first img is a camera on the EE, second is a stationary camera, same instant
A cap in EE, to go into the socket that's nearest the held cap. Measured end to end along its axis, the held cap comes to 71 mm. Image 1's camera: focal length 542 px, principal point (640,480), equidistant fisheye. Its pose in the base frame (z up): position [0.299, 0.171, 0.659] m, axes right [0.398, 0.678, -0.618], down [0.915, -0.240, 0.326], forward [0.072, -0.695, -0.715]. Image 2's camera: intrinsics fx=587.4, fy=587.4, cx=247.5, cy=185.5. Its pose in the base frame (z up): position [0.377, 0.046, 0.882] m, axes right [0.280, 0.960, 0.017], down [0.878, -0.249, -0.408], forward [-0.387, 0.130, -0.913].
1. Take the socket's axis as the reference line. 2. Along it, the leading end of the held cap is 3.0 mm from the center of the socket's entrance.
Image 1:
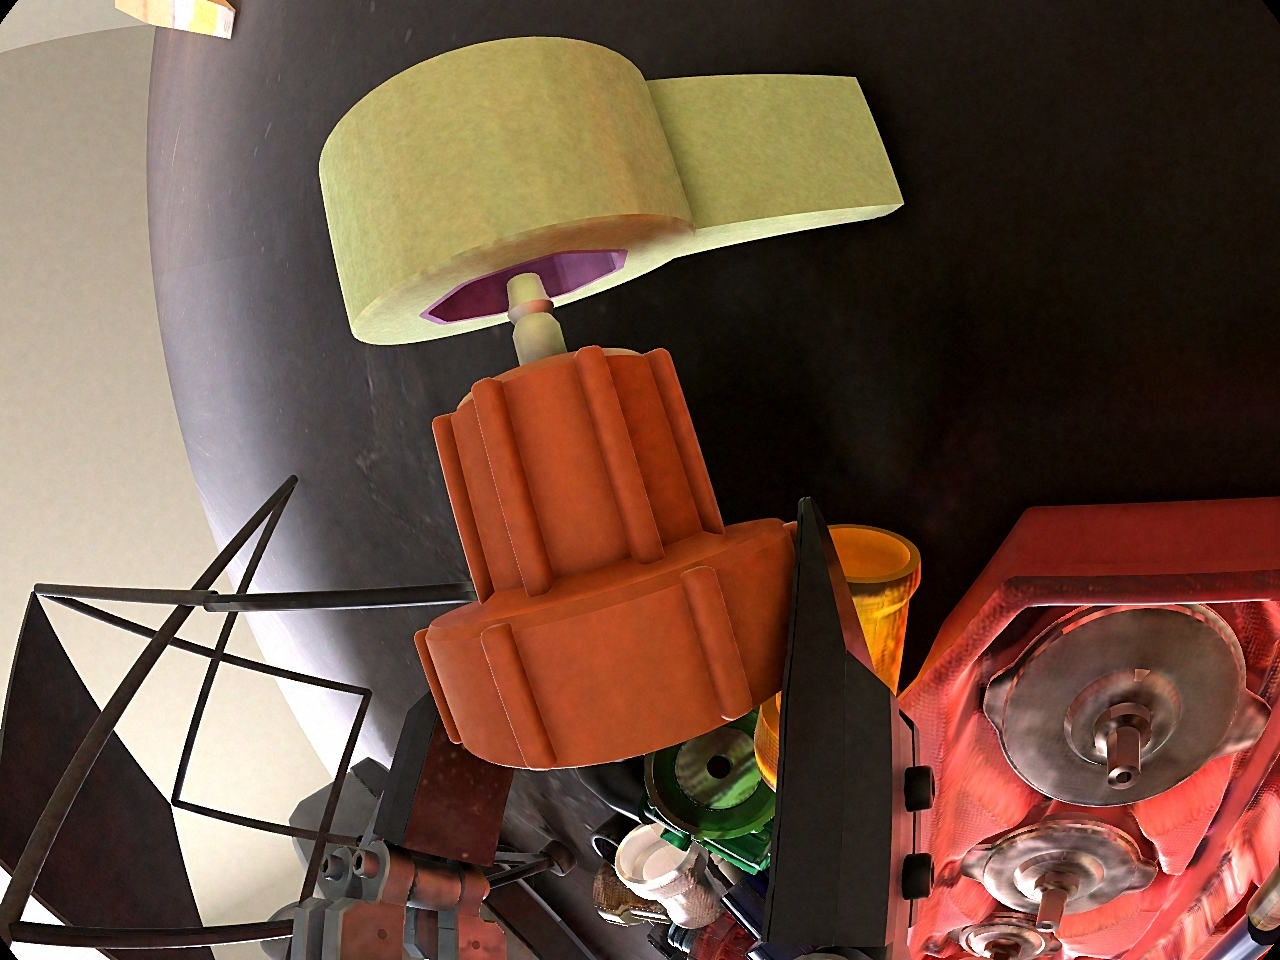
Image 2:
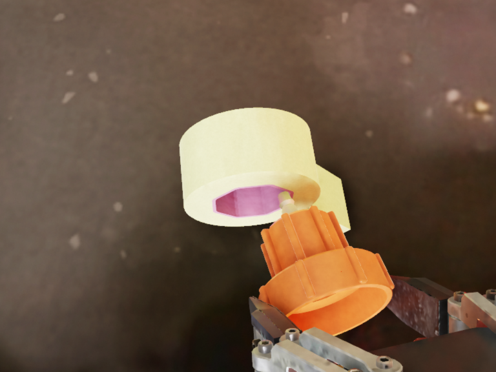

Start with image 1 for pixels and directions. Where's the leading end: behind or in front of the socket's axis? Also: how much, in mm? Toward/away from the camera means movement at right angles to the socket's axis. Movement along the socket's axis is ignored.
20.7 mm in front
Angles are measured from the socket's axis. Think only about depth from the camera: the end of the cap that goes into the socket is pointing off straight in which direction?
Away from the camera
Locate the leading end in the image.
(523,281)
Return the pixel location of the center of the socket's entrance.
(526,288)
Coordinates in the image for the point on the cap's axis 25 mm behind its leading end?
(558,412)
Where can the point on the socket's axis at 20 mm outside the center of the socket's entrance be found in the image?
(551,376)
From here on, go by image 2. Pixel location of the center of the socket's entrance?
(252,202)
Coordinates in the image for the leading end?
(283,194)
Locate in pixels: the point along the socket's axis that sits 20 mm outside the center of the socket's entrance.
(257,236)
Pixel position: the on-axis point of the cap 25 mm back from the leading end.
(298,234)
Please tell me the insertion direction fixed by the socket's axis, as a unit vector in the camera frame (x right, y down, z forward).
[-0.11, -0.91, 0.40]
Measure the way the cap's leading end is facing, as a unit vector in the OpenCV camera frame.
[-0.29, -0.79, 0.54]
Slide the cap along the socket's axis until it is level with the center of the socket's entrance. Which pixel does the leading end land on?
(282,189)
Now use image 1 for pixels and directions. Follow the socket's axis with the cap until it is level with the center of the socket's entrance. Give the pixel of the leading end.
(518,265)
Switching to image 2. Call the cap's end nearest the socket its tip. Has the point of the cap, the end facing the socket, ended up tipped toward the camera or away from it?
Away from it
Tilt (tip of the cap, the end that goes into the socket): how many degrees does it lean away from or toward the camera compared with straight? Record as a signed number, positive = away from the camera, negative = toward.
9°
